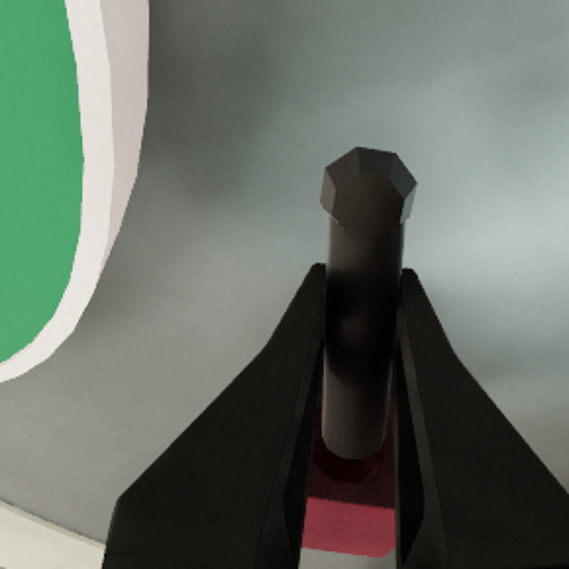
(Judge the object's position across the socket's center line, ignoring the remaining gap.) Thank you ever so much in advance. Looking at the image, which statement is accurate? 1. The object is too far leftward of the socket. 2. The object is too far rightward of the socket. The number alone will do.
1
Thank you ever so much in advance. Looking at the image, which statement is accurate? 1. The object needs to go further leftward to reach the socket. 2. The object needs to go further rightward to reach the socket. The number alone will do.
2
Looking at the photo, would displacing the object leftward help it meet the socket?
No
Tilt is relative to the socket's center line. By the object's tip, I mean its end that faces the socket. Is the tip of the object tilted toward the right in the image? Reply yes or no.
yes
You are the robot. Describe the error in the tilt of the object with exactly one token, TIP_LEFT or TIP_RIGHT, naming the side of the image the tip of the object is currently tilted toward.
TIP_RIGHT
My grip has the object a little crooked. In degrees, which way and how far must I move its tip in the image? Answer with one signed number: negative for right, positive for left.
12°
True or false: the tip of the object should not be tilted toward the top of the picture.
False
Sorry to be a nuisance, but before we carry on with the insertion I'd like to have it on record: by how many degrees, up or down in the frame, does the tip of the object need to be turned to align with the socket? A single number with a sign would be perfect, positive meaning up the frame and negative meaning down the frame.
+20°
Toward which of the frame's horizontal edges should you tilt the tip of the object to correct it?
Toward the top edge
